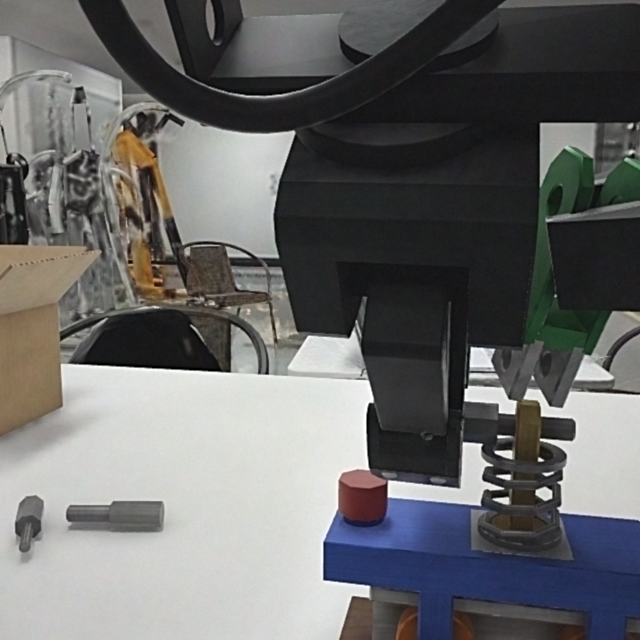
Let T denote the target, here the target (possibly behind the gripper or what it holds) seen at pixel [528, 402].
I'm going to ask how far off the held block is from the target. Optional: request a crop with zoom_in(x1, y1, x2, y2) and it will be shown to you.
zoom_in(440, 260, 630, 450)
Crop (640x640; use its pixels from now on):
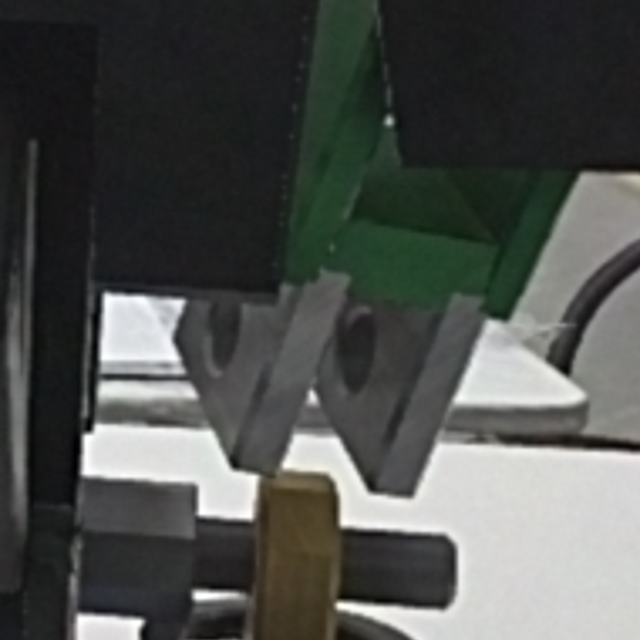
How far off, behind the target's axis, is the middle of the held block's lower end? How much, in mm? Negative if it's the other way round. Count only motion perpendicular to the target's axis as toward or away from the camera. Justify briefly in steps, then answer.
Lower end at [286, 420], target at [299, 479]
Gap along the axis ≈ 7.1 mm
Pushed straight on, it lands at [282, 487]
Its miss has a component of 9.0 px toward the viewer
Scale that way ≈ 2.53 px/mm
Offset = 9.0 / 2.53 = 3.6 mm
Final answer: -3.6
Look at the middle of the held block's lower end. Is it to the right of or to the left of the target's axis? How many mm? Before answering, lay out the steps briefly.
Lower end at [286, 420], target at [299, 479]
Gap along the axis ≈ 7.1 mm
Pushed straight on, it lands at [282, 487]
Its miss has a component of 16.6 px to the left
Scale that way ≈ 10.06 px/mm
Offset = 16.6 / 10.06 = 1.7 mm
Final answer: Left, 1.7 mm
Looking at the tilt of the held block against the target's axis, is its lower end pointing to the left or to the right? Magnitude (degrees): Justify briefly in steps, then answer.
Lower end at [286, 420]
30 mm back along its center line: [384, 160]
If it were straight, that would be at [302, 130]
The difference has a component of 82.4 px to the right
At about 10.59 px/mm, that's 82.4 / 10.59 = 7.8 mm
Its back end leans asin(7.8 / 30) = 15° that way, so its lower end points to the left
Final answer: Left, 15°
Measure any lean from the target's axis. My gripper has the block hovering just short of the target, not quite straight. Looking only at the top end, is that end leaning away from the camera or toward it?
Toward the camera.
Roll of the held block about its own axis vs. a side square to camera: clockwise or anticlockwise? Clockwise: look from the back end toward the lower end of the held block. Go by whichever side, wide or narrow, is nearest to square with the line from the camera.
Anticlockwise
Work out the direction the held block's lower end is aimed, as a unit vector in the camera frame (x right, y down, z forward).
[-0.19, 0.88, 0.43]
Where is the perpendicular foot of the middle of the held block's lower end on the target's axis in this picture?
[303, 413]
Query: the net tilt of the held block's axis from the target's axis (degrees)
20°
